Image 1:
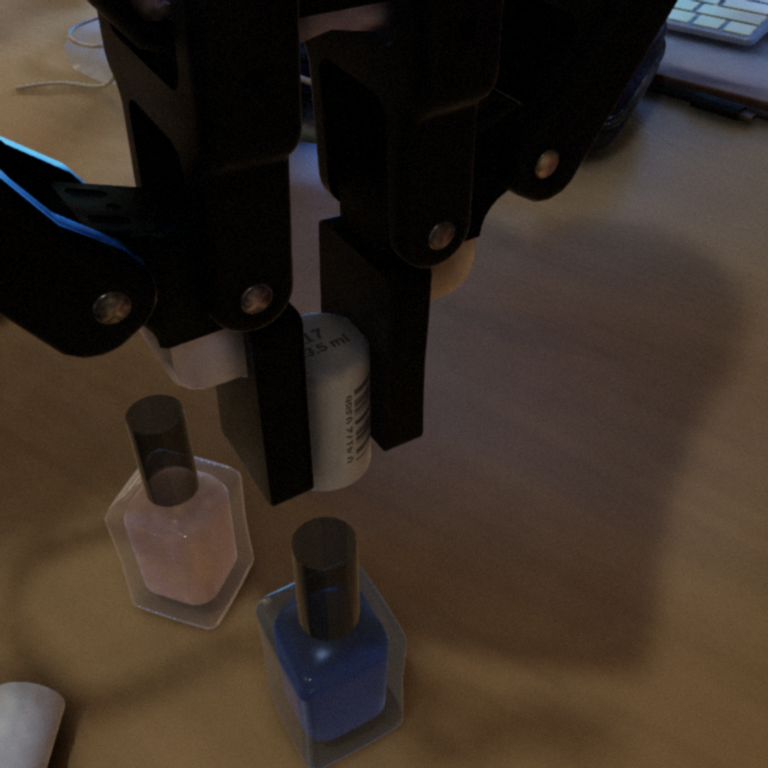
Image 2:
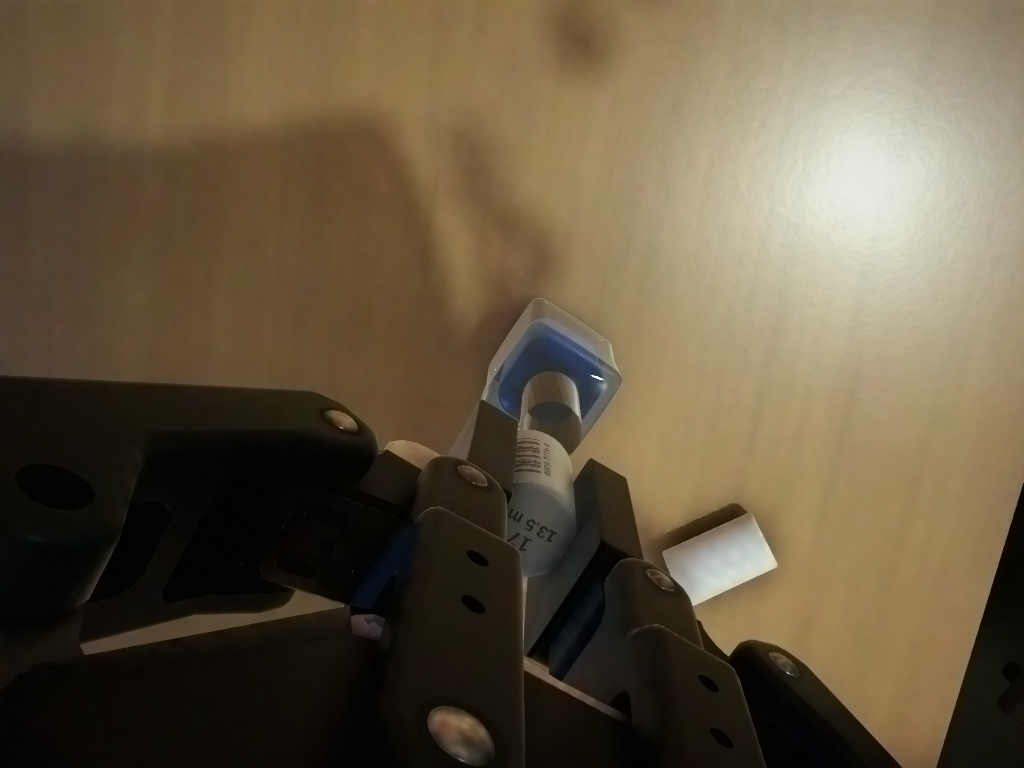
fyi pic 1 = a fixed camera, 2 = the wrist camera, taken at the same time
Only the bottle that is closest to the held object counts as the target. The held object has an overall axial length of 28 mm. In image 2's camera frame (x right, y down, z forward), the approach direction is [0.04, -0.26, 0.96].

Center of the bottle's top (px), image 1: [324, 542]
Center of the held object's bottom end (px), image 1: [324, 456]
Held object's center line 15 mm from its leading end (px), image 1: [321, 397]
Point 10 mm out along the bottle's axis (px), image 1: [322, 510]
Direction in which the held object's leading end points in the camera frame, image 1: [-0.01, 0.73, 0.68]
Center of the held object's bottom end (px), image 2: [526, 472]
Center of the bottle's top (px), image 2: [550, 431]
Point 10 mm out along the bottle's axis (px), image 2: [551, 446]
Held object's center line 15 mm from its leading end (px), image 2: [525, 502]
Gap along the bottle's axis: 20 mm
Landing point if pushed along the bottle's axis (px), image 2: [528, 439]
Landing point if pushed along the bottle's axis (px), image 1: [328, 522]
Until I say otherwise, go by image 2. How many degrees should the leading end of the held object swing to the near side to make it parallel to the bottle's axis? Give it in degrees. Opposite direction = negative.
+0.8
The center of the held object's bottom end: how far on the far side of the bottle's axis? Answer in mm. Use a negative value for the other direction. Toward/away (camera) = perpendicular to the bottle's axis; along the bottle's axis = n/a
+2
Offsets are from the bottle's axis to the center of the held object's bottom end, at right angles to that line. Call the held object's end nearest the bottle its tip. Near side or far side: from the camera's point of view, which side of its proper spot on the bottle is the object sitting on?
Far side
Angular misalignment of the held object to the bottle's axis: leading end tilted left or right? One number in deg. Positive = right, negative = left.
-0.7
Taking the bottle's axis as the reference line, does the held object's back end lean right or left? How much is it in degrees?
0.7° right
